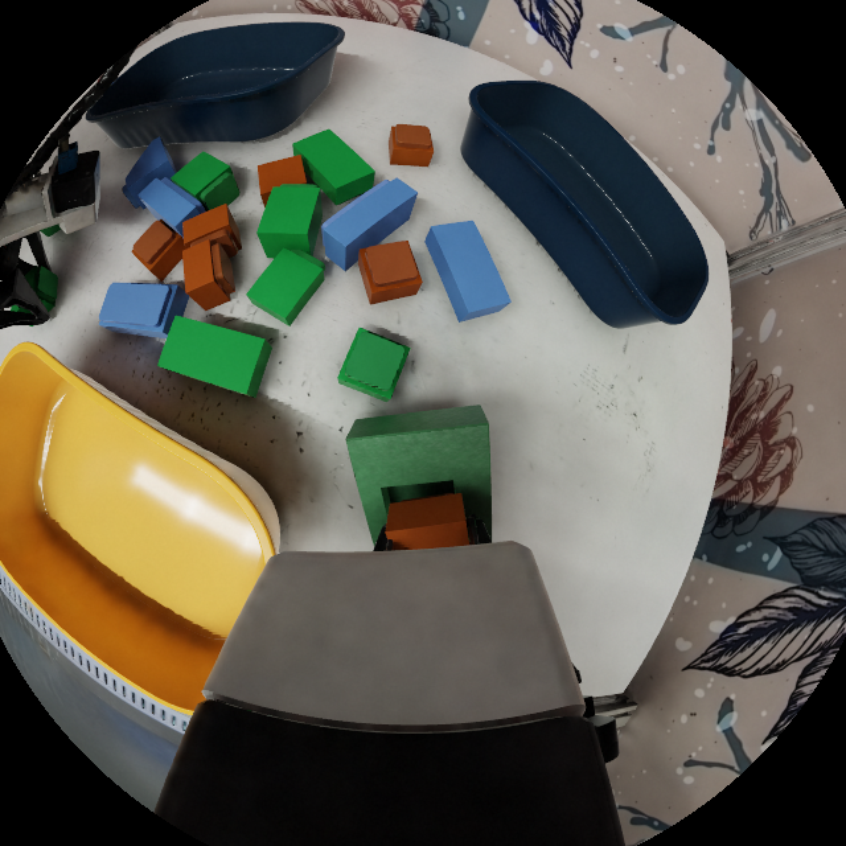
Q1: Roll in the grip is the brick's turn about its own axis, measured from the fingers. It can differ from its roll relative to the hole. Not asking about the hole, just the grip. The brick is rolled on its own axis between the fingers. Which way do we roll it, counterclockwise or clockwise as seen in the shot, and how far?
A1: Clockwise, 5°
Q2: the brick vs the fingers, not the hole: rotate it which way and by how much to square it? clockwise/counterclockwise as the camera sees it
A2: clockwise, 5°
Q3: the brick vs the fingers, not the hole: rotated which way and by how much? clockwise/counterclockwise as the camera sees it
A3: counterclockwise, 5°
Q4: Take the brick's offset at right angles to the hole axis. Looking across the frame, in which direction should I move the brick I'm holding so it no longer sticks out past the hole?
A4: To the left.
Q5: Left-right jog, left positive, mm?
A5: 4.5 mm
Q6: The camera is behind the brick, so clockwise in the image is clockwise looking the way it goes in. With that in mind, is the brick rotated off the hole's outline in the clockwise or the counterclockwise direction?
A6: It's rotated off in the counterclockwise direction.
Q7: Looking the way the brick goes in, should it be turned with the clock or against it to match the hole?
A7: With it
